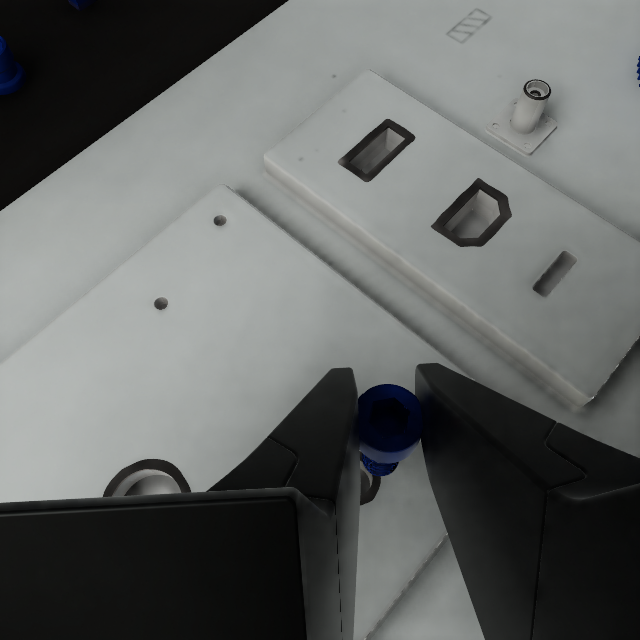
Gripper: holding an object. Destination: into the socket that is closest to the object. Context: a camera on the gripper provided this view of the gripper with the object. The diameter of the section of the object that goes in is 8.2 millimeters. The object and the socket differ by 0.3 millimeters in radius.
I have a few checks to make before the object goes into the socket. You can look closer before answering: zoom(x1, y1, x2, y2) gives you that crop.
zoom(320, 410, 450, 540)
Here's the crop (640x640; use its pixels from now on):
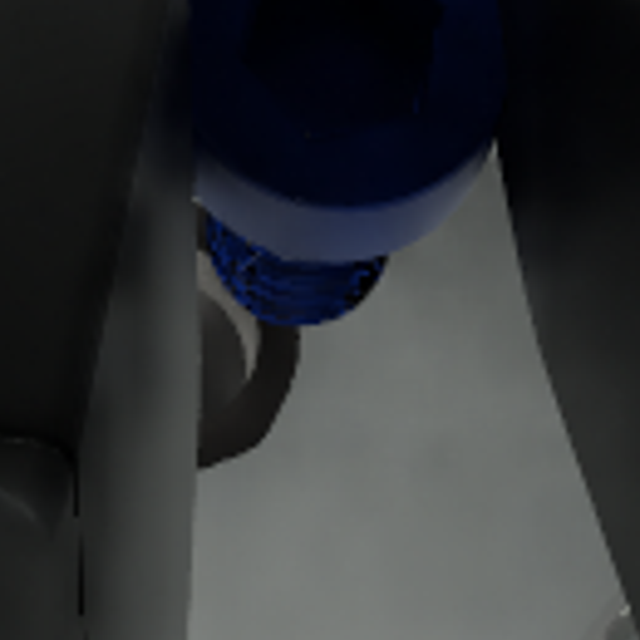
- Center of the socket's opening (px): (168, 332)
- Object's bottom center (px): (296, 234)
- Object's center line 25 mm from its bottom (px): (333, 61)
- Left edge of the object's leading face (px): (203, 234)
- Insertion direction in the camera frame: [0.01, 0.42, 0.91]
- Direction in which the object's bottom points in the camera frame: [0.04, 0.46, 0.89]
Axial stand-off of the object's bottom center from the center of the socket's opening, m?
Can't tell exactly when looking along the axis: about 0.004 to 0.020 m. A side view would settle it.
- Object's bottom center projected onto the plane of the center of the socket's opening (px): (272, 292)
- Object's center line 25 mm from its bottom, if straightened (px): (355, 89)
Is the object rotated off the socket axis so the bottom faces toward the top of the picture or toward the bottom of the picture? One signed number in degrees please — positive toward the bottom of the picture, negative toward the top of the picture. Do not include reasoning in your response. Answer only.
+2
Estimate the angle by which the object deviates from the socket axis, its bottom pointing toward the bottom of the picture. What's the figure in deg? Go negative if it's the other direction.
+2
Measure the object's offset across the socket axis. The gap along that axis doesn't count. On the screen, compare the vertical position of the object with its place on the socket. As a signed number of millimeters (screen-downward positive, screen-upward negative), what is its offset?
-2 mm
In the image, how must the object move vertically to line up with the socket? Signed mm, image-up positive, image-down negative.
-2 mm
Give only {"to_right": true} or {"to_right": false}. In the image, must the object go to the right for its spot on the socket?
{"to_right": false}
